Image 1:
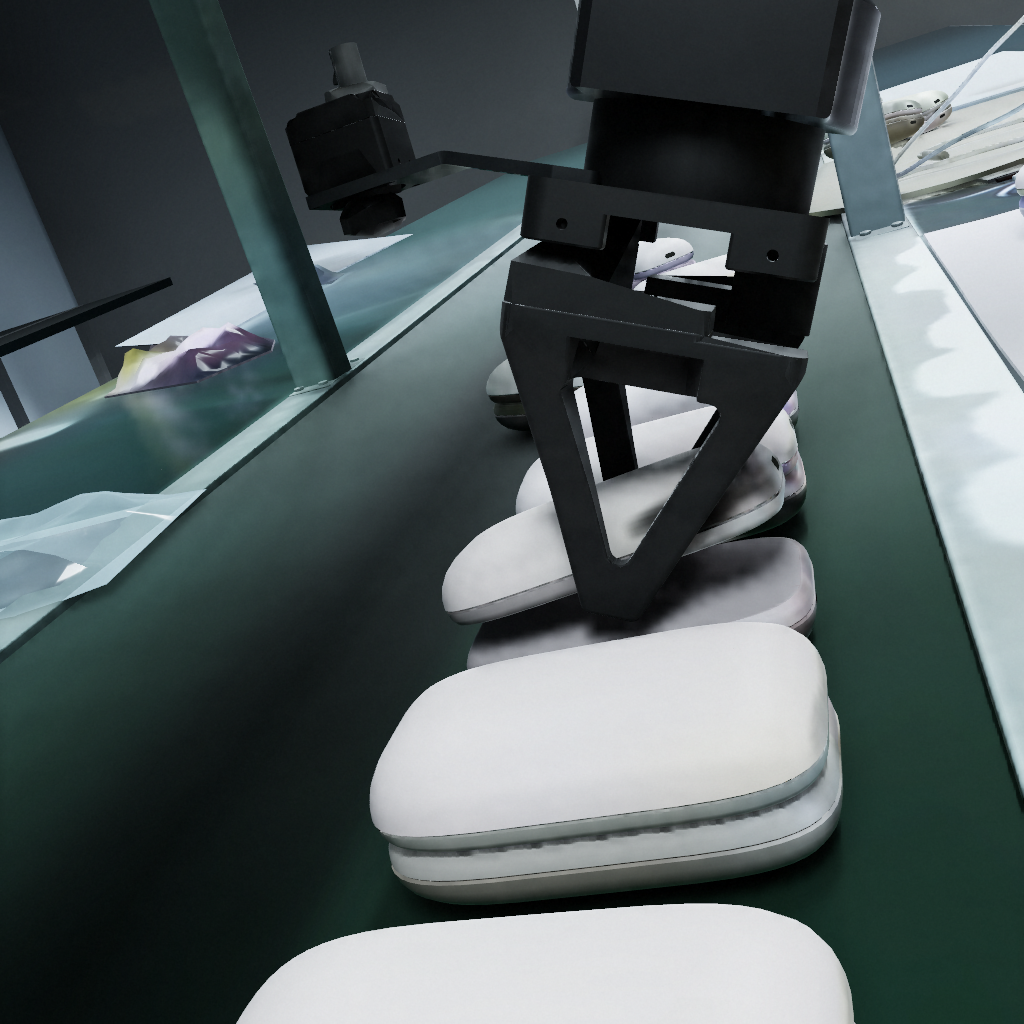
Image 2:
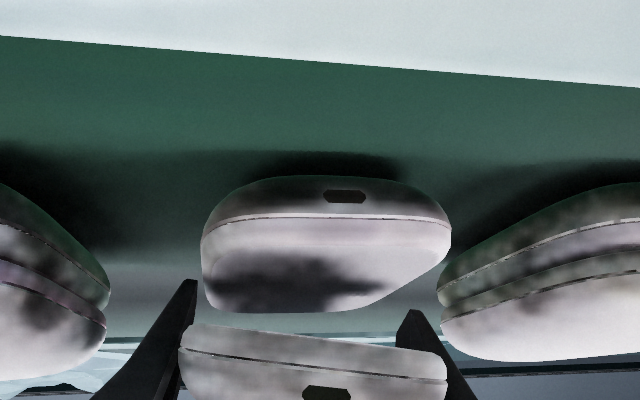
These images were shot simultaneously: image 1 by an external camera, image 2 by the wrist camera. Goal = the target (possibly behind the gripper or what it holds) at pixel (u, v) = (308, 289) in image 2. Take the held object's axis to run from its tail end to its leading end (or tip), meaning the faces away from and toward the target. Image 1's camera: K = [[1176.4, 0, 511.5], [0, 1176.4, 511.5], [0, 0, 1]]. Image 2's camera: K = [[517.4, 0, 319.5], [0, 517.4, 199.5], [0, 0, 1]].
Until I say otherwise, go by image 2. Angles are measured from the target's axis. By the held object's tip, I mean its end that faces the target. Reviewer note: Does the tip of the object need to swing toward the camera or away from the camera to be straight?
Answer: The tip needs to swing 6° away from the camera.
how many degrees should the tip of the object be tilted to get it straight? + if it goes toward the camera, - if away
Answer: -6°
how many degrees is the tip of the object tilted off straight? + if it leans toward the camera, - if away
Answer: +6°
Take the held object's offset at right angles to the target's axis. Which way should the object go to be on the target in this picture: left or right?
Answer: right
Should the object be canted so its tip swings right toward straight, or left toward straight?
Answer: Left
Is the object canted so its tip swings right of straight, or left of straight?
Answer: Right
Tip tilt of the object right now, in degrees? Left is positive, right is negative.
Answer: -9°
